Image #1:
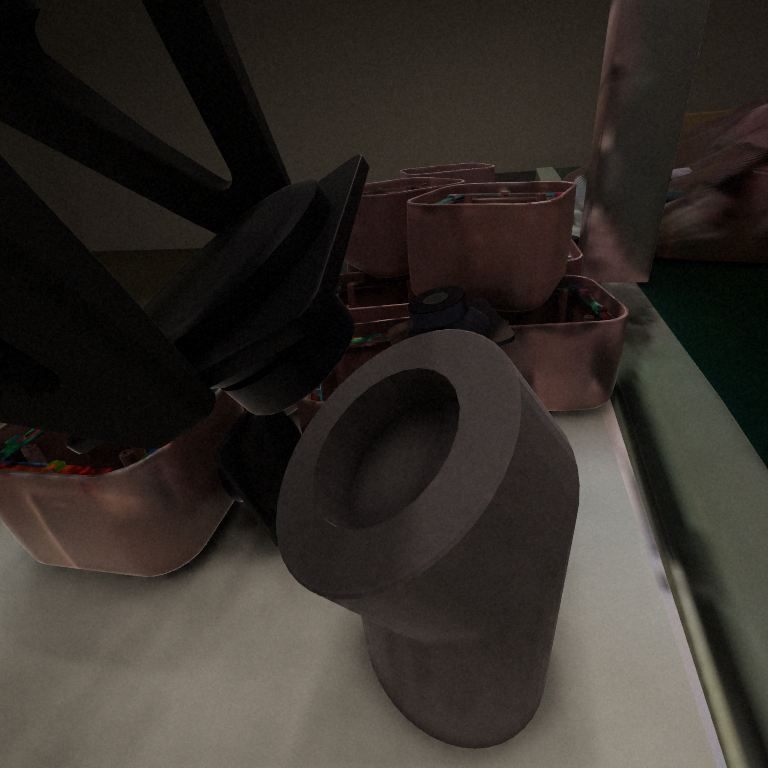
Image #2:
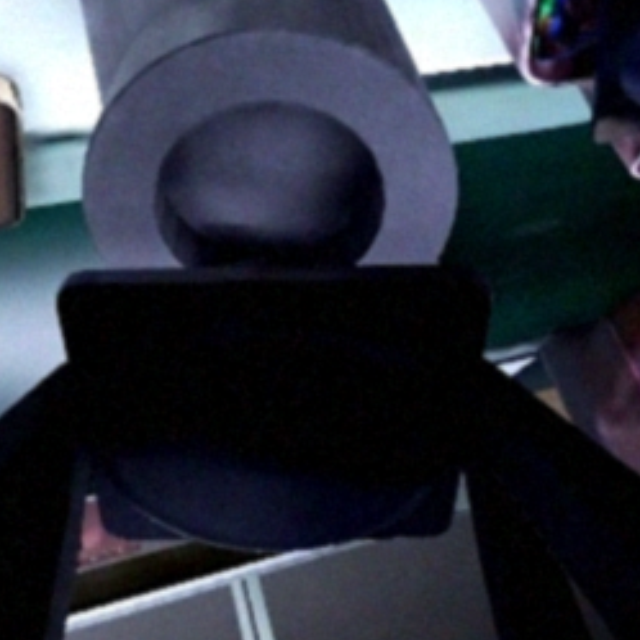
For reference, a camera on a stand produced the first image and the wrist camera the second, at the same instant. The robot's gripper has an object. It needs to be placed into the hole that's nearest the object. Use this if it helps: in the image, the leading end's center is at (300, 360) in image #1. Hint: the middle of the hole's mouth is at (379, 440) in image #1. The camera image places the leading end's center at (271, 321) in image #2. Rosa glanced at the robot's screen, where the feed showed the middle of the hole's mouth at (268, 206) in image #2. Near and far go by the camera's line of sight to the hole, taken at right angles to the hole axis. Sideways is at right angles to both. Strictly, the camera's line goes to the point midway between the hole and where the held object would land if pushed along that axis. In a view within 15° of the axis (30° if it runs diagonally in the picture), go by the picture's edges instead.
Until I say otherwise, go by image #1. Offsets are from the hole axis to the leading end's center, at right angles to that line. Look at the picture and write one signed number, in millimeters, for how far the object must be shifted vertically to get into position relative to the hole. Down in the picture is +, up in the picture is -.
+2.1 mm

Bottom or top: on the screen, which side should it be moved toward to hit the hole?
bottom

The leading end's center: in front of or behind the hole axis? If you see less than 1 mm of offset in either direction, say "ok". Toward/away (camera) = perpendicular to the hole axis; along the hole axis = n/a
In front

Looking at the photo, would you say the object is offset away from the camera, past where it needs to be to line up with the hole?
No

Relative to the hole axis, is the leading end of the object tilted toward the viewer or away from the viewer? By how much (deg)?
3° away

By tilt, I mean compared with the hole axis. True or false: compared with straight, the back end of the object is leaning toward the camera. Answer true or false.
true
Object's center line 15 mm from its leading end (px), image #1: (245, 306)
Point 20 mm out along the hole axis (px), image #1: (322, 392)
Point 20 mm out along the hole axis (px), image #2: (270, 270)
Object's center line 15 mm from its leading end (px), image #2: (273, 397)
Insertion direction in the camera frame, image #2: [0.02, -0.46, 0.89]
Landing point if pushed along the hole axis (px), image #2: (268, 218)
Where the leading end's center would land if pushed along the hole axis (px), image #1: (389, 437)
